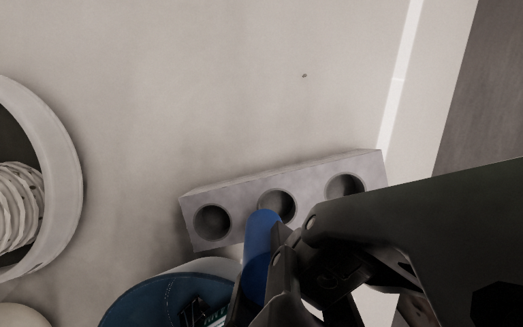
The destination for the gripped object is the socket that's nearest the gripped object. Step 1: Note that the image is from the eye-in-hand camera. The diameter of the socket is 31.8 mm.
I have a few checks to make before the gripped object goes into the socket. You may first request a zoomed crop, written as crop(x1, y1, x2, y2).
crop(200, 150, 340, 290)
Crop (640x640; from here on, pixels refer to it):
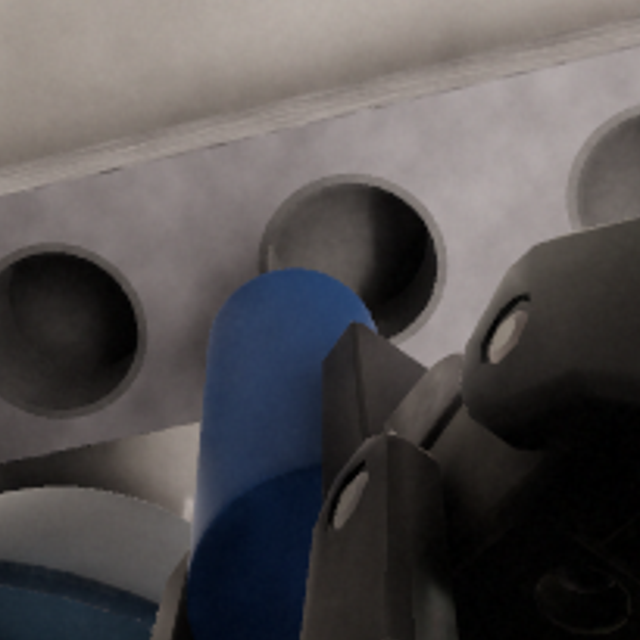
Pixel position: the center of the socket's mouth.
(352, 265)
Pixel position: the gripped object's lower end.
(292, 348)
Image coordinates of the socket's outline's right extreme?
(437, 267)
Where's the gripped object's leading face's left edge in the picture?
(207, 349)
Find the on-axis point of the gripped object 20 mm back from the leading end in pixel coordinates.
(300, 405)
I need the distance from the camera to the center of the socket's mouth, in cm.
16.6 cm
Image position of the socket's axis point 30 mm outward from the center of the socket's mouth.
(357, 331)
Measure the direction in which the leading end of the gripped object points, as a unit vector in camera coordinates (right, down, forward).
[-0.05, -0.10, 0.99]
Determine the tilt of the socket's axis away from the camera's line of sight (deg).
19.3
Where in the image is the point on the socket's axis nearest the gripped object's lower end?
(354, 290)
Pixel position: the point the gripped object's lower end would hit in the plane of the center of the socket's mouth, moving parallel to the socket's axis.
(295, 319)
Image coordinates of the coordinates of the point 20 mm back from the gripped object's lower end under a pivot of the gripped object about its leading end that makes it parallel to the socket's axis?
(287, 405)
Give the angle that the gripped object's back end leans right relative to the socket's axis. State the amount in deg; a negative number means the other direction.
+5.8
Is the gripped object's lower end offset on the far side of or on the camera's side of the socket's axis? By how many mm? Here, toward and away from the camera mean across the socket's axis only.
11 mm to the far side
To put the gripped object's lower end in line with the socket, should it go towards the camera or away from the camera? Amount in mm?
11 mm towards
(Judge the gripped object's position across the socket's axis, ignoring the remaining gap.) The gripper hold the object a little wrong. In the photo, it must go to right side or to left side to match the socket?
Right side
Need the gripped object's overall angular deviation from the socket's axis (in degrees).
5.8
